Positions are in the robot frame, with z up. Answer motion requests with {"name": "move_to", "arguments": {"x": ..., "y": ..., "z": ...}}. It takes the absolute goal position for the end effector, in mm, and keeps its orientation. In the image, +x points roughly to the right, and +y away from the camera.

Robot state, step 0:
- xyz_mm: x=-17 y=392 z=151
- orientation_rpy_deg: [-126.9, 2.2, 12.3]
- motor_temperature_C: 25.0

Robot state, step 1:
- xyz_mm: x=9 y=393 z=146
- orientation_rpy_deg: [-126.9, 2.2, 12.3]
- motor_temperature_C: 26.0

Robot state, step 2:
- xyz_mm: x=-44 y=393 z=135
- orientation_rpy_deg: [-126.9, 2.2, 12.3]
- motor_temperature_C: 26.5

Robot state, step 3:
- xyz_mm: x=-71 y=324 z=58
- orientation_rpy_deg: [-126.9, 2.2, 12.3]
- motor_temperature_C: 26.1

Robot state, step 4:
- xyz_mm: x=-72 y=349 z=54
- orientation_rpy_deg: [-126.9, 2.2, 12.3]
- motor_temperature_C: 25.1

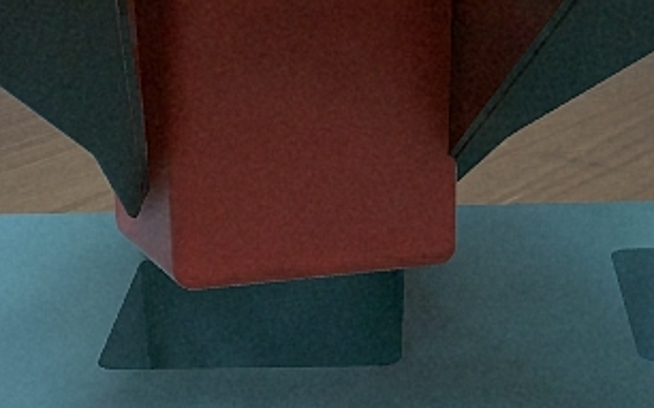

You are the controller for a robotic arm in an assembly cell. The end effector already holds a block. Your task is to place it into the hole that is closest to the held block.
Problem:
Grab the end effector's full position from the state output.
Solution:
x=-72 y=349 z=54

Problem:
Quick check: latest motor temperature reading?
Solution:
25.1 C

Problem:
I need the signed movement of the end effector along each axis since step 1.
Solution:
x=-81 y=-44 z=-92

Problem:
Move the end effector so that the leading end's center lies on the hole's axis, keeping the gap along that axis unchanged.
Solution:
{"name": "move_to", "arguments": {"x": -75, "y": 343, "z": 54}}
